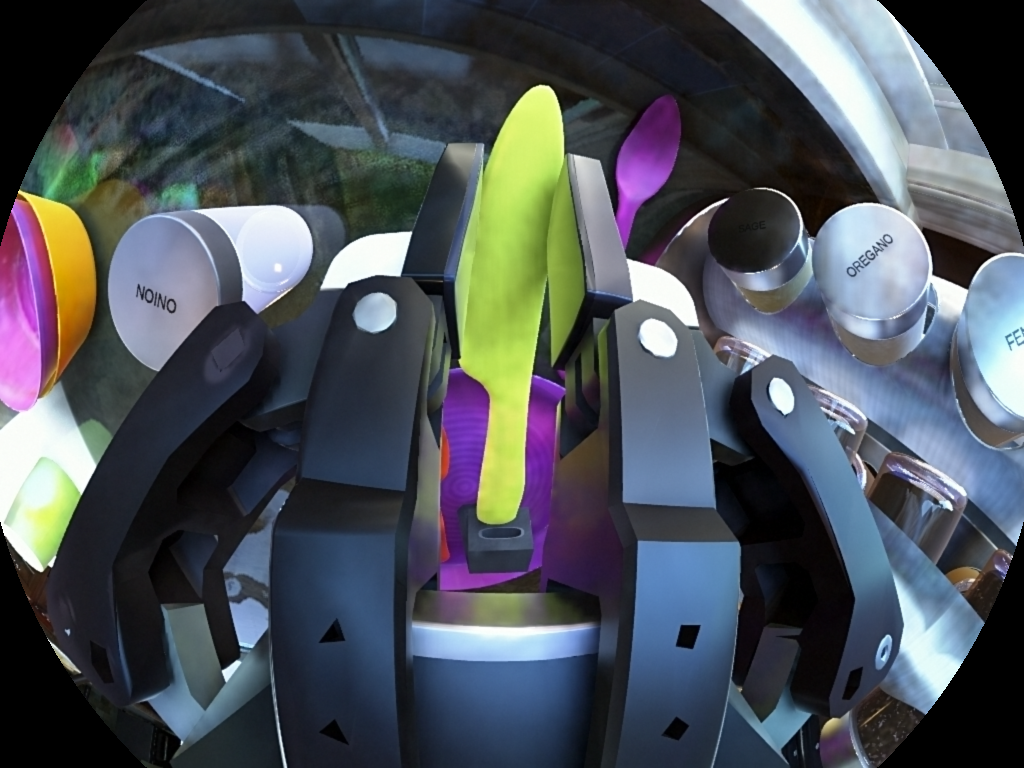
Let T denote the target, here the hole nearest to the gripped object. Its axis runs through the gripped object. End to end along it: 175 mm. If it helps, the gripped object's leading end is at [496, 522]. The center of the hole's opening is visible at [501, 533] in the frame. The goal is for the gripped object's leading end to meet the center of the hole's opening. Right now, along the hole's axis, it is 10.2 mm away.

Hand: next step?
Tilt the gripped object's back end 5° farther from the camera, pivoting on its leading end. Shift the gripped object 3 mm right. Then slide it straight in.
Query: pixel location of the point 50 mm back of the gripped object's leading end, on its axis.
[501, 469]
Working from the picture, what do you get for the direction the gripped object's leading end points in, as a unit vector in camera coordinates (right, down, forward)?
[-0.08, 0.72, 0.69]
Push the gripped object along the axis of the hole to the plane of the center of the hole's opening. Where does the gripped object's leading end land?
[495, 531]
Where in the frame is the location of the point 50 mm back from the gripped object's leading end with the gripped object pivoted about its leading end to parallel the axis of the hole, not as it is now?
[501, 460]
